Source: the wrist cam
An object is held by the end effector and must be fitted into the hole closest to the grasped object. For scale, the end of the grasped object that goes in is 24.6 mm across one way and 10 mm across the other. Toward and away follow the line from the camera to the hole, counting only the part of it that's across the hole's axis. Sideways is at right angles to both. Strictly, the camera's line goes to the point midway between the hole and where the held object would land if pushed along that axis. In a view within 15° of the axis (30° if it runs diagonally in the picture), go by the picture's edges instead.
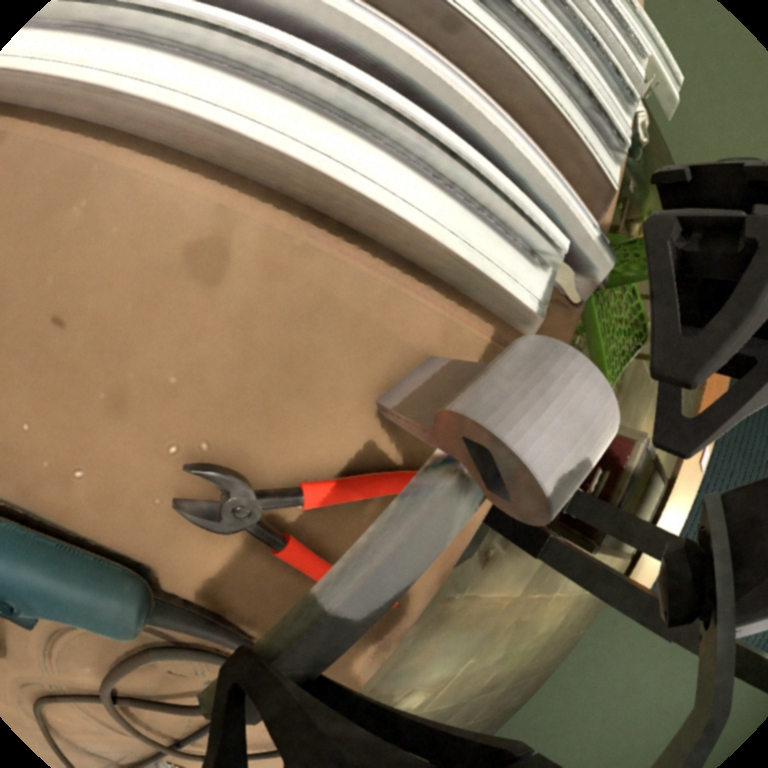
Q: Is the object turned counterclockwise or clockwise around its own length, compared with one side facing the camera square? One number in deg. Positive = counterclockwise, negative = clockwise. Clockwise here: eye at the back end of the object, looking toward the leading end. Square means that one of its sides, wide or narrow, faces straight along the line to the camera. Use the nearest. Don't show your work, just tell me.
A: 36

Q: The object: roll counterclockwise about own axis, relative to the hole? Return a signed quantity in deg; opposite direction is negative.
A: -6

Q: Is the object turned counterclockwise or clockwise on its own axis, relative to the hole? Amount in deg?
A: Clockwise, 6°

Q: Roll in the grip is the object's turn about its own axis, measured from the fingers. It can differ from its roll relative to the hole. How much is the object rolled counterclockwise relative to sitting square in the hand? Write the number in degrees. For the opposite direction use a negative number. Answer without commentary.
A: -9

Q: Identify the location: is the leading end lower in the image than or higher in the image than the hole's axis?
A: Higher

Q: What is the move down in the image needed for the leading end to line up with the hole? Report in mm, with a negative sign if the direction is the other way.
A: 4.4

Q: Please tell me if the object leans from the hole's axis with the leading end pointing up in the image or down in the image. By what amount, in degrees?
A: Up, 7°

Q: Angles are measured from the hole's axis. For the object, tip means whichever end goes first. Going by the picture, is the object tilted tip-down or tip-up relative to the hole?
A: tip-up

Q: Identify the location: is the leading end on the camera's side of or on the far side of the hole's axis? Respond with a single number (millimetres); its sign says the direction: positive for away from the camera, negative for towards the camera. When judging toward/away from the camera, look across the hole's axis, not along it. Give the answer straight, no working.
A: 1.2

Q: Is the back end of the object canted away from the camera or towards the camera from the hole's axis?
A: Away

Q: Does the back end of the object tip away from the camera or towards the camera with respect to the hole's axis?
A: Away
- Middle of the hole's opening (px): (488, 471)
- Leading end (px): (465, 475)
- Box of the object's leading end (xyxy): [438, 449, 487, 497]
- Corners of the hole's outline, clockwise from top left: (460, 434), (489, 448), (513, 505), (487, 489)
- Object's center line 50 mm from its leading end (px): (356, 597)
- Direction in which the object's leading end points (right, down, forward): [0.66, -0.72, 0.22]

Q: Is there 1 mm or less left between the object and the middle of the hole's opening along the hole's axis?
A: No
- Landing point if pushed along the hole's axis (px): (477, 462)
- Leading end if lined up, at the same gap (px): (475, 484)
